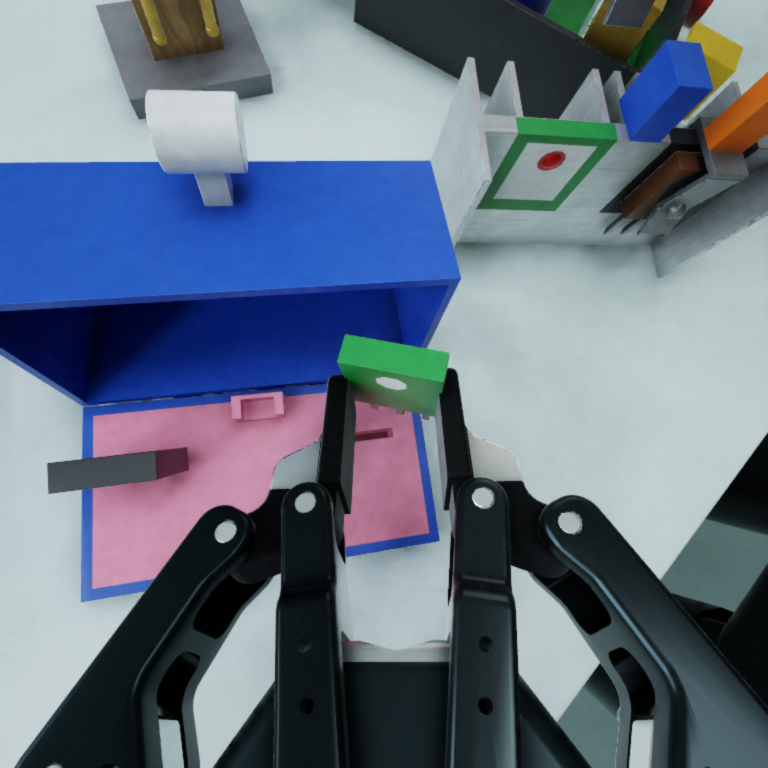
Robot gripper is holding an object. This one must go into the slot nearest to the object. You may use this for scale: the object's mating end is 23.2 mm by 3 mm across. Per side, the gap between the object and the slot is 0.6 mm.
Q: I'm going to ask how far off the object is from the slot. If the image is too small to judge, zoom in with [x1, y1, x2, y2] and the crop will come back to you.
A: [250, 290, 500, 540]
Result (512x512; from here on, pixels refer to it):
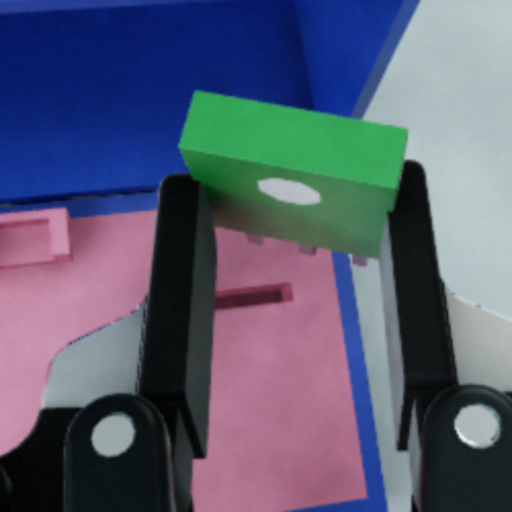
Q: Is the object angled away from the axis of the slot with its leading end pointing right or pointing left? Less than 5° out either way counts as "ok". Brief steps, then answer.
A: Leading end at (309, 253)
50 mm back along its center line: (294, 149)
If it were straight, that would be at (379, 197)
The difference has a component of 81.2 px left
At about 7.1 px/mm, that's 81.2 / 7.1 = 11.4 mm
Its back end leans asin(11.4 / 50) = 13° that way, so its leading end points right
So: right
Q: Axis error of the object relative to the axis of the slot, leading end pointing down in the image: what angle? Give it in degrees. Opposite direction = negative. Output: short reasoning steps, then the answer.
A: Leading end at (309, 253)
50 mm back along its center line: (294, 149)
If it were straight, that would be at (379, 197)
The difference has a component of 48.3 px up in the image
At about 7.04 px/mm, that's 48.3 / 7.04 = 6.9 mm
Its back end leans asin(6.9 / 50) = 8° that way, so its leading end points down in the image
So: 8
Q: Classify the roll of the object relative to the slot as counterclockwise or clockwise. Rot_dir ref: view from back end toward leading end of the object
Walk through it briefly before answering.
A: Across its leading end, its midline runs from (254, 241) to (365, 264)
Matched to the slot, that would run from (253, 261) to (365, 244)
So it's rolled about 21° clockwise
So: clockwise
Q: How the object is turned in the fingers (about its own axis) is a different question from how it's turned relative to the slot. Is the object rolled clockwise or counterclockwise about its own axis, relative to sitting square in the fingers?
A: clockwise
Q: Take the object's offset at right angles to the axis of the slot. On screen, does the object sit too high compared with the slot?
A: Yes
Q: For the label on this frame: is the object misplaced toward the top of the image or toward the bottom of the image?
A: Top
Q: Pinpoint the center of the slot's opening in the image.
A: (234, 298)
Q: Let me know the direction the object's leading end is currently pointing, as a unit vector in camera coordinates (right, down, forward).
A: [0.08, 0.35, 0.93]
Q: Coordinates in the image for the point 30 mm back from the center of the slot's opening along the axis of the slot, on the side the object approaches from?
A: (253, 281)
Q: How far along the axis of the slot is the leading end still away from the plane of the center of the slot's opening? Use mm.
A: Can't tell exactly when looking along the axis: about 4 to 23 mm. A side view would settle it.
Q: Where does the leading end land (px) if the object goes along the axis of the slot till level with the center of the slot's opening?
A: (292, 266)
